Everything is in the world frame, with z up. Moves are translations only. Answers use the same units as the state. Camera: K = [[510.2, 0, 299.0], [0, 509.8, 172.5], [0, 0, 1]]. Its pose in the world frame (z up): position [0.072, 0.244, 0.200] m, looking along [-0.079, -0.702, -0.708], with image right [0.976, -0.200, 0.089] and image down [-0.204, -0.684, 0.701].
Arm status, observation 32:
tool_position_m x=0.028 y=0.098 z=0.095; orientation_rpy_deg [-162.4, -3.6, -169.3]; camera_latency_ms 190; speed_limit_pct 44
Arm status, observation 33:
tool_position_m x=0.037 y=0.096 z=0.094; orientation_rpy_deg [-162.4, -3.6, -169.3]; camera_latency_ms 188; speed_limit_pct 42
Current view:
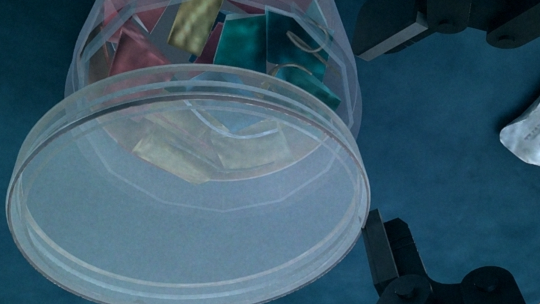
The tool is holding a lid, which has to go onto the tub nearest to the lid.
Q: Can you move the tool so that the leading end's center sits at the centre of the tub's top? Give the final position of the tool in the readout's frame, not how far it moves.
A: x=0.044 y=0.100 z=0.064
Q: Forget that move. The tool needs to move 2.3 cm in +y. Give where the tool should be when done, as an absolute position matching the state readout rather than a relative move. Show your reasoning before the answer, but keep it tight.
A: Now at x=0.037 y=0.096 z=0.094
Move by x=0.000 y=0.023 z=0.000
x: 0.037 + 0.000 = 0.037
y: 0.096 + 0.023 = 0.119
z: 0.094 + 0.000 = 0.094
So: x=0.037 y=0.119 z=0.094
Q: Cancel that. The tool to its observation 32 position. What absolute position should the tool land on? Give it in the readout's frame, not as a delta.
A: x=0.028 y=0.098 z=0.095
